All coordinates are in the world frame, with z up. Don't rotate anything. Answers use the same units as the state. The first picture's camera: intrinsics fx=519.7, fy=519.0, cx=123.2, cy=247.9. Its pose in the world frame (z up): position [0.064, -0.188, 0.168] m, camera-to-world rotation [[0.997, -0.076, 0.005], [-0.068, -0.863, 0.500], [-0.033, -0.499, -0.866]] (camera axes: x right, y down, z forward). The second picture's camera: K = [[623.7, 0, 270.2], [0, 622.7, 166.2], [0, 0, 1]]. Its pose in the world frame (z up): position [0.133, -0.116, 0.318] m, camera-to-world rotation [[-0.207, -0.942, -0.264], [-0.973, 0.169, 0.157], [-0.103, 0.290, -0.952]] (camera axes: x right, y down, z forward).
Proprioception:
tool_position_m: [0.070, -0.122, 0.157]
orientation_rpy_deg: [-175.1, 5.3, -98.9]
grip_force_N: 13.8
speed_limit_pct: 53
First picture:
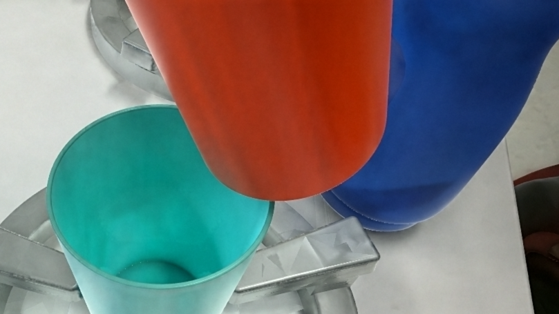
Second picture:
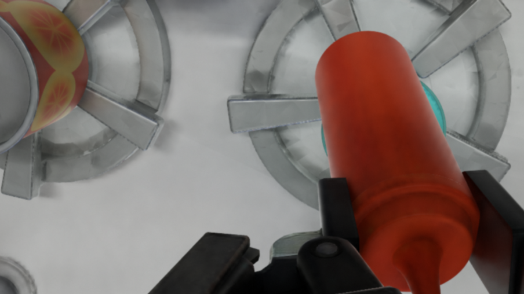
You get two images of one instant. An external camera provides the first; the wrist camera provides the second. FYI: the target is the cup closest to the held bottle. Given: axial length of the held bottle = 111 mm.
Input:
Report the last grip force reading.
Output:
13.8 N
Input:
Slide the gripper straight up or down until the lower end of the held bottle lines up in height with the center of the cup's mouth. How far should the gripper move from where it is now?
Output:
[0.000, 0.000, -0.012]
